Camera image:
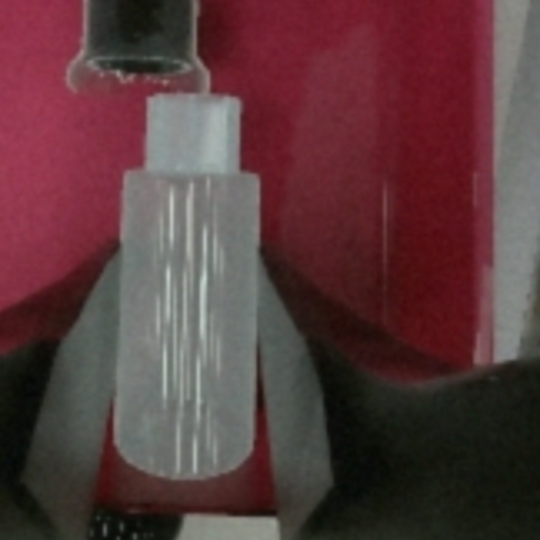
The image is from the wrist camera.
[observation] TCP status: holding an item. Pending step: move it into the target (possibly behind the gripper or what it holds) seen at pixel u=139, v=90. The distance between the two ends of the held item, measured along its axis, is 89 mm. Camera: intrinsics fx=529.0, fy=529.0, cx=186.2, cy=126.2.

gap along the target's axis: 2 mm
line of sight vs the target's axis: 83°
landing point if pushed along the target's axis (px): (194, 90)
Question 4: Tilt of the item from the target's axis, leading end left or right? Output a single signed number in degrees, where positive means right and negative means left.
0
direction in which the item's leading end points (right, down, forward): [0.03, -1.00, 0.05]
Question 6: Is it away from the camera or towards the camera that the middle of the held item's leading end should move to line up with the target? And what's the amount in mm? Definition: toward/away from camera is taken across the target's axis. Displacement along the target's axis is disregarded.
Hard to tell from this view: somewhere between 4 mm towards and 24 mm away. I'd look again from closer, or from another side.
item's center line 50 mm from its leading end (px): (188, 288)
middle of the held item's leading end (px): (194, 98)
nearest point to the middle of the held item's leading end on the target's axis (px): (138, 97)
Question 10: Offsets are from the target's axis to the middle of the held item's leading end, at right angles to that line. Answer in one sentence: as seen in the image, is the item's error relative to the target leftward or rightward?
Its error is rightward.
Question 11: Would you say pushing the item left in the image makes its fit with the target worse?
No
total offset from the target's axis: 15 mm
